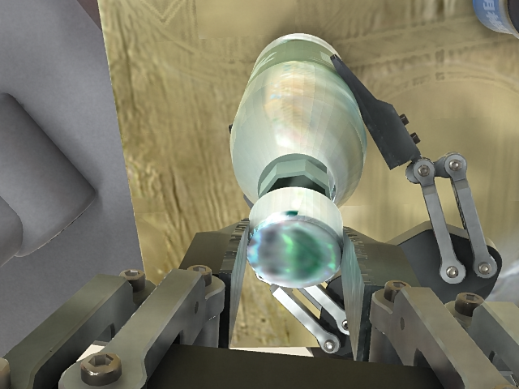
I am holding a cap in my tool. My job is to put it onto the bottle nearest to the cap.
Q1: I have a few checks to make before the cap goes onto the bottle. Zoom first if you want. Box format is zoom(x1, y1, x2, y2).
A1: zoom(210, 120, 370, 280)
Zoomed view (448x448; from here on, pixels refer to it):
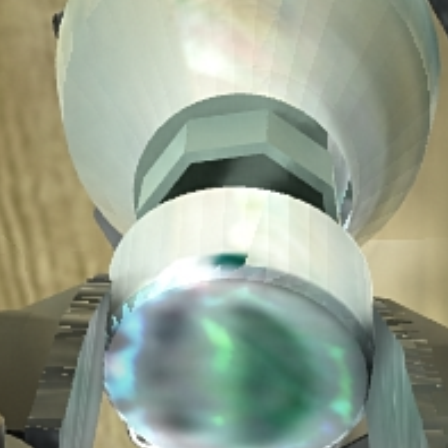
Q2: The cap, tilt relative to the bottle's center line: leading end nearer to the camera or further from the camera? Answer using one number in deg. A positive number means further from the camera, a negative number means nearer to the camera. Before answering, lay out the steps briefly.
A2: Leading end at [239, 289]
10 mm back along its center line: [236, 349]
If it were straight, that would be at [237, 329]
The difference has a component of 21.4 px further from the camera
At about 8.12 px/mm, that's 21.4 / 8.12 = 2.6 mm
Its tail end leans asin(2.6 / 10) = 15° that way, so its leading end points nearer to the camera
=> -15
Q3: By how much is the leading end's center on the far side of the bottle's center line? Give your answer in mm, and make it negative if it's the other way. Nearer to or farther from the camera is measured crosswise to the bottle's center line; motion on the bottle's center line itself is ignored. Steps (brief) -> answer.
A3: Leading end at [239, 289], bottle at [240, 237]
Gap along the axis ≈ 9.7 mm
Pushed straight on, it lands at [241, 254]
Its miss has a component of 16.1 px further from the camera
Scale that way ≈ 7.6 px/mm
Offset = 16.1 / 7.6 = 2.1 mm
=> 2.1
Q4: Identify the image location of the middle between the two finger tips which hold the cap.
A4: [237, 312]
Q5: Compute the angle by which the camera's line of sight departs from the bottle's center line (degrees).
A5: 24°
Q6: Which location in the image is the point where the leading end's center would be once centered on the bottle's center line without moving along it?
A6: [238, 272]
